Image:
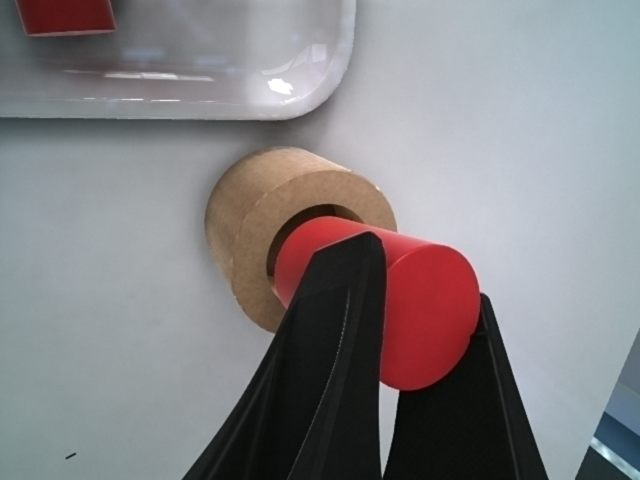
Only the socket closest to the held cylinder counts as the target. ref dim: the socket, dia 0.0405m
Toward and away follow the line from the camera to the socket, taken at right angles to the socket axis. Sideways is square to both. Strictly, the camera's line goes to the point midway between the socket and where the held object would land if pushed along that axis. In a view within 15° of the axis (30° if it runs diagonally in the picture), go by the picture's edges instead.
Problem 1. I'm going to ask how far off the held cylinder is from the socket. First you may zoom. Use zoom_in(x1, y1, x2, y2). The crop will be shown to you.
zoom_in(180, 90, 540, 450)
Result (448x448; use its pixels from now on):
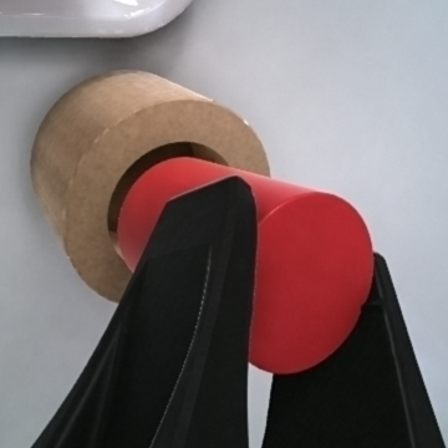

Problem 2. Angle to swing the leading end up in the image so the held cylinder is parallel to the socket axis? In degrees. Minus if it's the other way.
+9.5

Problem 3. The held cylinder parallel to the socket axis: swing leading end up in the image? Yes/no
yes

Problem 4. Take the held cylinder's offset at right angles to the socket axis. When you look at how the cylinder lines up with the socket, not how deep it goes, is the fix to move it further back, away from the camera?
Yes

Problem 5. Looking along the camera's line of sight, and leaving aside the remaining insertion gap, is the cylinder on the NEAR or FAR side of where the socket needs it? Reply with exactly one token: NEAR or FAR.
NEAR

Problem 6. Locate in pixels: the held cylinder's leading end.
[179, 223]

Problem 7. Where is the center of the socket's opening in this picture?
[175, 210]

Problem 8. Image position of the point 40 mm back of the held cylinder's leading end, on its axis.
[276, 270]

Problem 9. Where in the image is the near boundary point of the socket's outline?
[129, 166]

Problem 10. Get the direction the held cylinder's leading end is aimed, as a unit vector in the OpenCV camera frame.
[-0.47, -0.18, 0.86]

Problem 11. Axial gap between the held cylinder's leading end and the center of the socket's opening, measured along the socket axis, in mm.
12.6 mm

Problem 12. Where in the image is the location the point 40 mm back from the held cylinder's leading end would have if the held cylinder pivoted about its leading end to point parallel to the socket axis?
[262, 303]

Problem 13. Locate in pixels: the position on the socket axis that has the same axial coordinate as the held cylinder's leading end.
[195, 228]

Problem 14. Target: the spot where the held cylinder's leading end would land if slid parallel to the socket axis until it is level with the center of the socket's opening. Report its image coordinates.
[160, 205]

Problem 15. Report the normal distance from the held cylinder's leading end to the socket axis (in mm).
5.3 mm
